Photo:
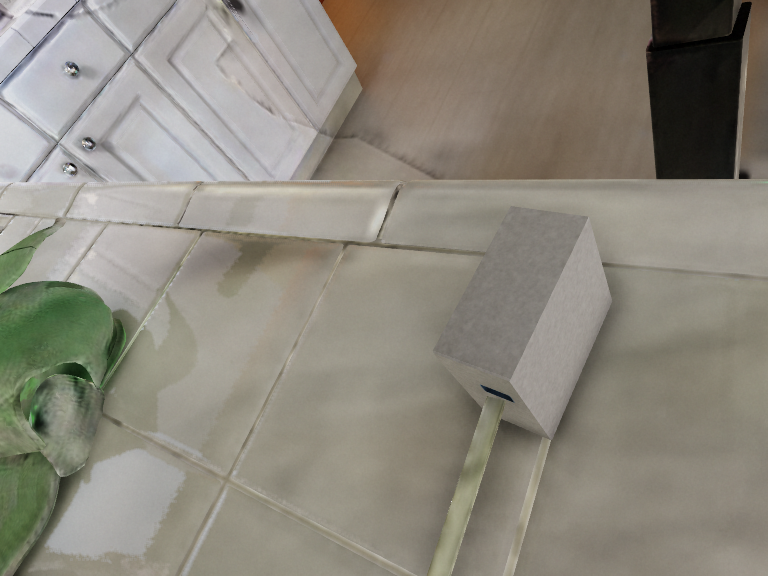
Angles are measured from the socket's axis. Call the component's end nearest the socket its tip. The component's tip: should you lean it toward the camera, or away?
toward
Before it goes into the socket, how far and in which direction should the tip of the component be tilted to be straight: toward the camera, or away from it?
5.8° toward the camera
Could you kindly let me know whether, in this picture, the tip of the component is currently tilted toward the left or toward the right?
The tip is tilted toward the left.
